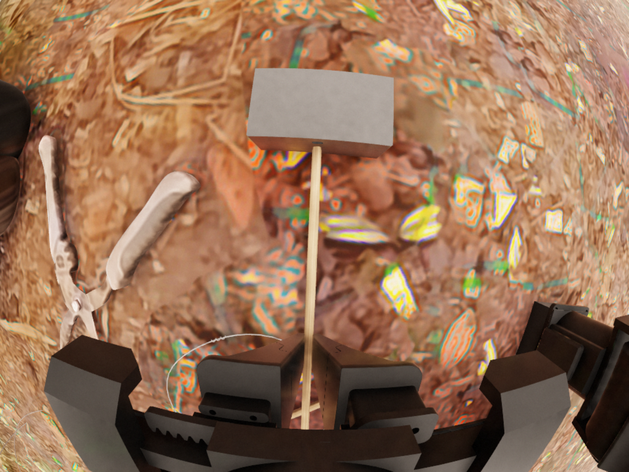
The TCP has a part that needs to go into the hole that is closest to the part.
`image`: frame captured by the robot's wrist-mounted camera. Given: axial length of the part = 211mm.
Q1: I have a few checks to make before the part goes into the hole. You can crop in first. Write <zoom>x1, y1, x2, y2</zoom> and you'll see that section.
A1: <zoom>250, 110, 350, 210</zoom>
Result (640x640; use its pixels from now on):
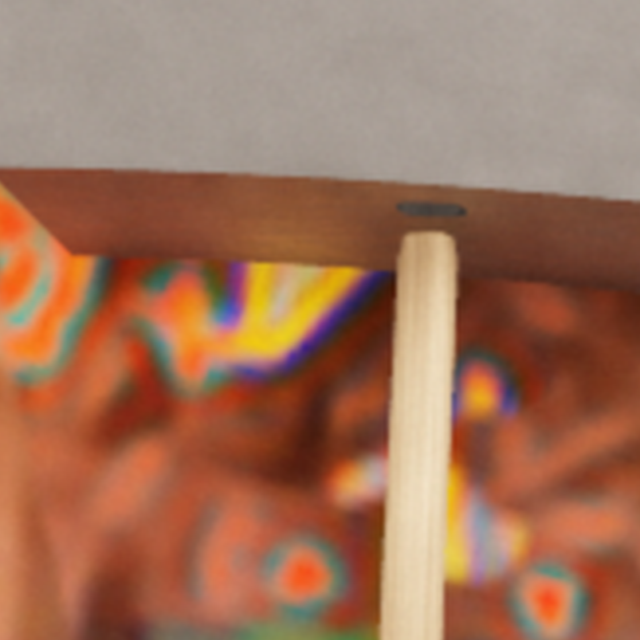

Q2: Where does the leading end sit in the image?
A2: (428, 239)

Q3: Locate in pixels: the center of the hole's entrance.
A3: (431, 209)

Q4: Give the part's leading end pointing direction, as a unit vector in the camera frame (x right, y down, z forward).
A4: [0.04, -1.00, 0.00]

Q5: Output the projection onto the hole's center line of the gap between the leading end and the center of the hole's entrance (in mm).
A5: 0.8

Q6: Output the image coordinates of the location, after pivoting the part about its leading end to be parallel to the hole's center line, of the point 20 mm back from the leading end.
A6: (411, 464)

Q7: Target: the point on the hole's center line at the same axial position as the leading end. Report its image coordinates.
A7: (430, 219)

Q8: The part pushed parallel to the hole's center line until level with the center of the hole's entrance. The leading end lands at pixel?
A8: (429, 230)

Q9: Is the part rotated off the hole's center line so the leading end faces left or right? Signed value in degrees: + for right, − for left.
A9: -2

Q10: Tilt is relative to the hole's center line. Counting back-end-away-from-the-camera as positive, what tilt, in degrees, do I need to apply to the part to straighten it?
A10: 5 degrees

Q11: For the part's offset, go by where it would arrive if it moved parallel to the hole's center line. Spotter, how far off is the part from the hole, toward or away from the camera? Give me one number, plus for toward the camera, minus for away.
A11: -7.8 mm

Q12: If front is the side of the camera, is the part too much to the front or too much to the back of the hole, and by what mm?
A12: Too much to the back, 7.8 mm.
